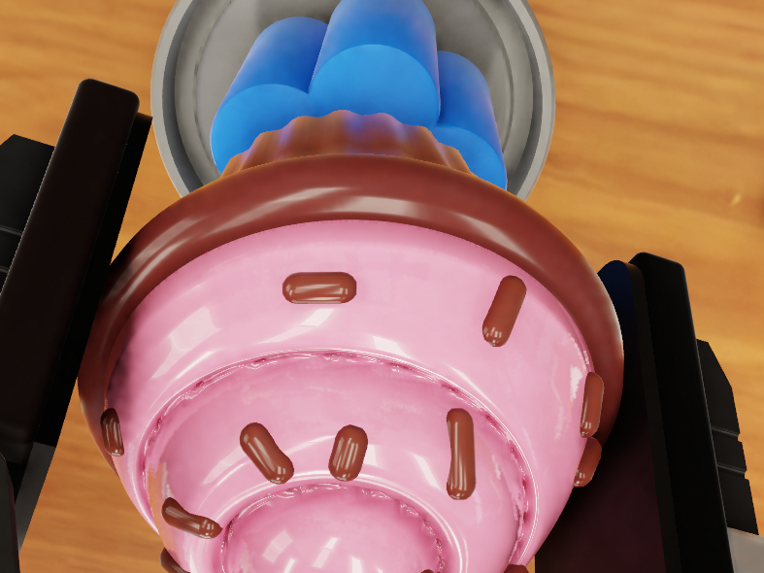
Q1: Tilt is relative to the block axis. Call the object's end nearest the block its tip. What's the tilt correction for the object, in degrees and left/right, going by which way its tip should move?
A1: 5.2° right

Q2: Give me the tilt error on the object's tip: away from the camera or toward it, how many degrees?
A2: Toward the camera, 11.1°
